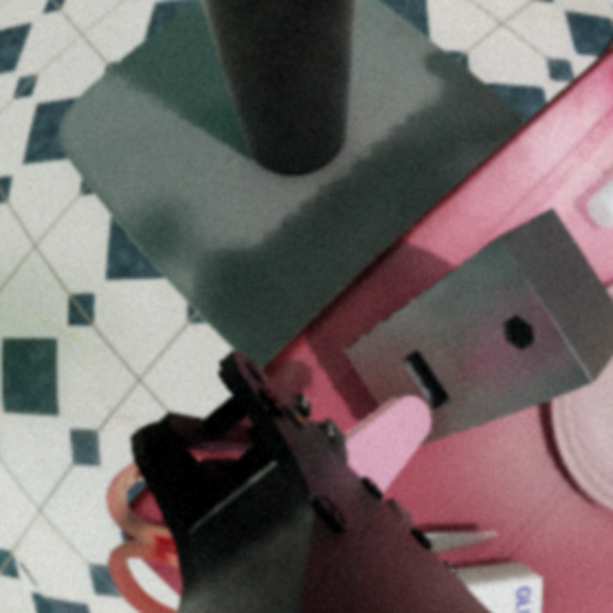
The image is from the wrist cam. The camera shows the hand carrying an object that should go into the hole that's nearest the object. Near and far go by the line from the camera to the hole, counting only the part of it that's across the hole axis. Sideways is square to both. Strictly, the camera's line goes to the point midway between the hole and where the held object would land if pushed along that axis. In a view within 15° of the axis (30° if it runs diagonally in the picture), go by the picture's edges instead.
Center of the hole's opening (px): (426, 380)
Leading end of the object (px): (419, 406)
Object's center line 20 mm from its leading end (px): (386, 438)
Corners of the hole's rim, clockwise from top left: (400, 359), (417, 349), (452, 401), (433, 409)
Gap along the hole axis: 14.6 mm
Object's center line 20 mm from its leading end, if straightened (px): (382, 435)
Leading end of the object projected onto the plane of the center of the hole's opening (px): (443, 387)
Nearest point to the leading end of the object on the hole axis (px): (401, 398)

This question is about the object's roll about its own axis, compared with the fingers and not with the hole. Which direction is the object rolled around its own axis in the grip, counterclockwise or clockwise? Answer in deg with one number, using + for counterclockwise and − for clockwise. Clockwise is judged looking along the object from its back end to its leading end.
-10

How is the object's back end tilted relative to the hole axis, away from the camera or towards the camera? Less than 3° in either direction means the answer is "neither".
neither

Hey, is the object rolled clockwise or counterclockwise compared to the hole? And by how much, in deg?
Clockwise, 9°

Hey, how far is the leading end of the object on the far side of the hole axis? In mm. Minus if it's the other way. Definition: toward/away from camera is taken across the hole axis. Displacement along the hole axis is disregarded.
-5.6

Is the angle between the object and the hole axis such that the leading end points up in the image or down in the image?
Up
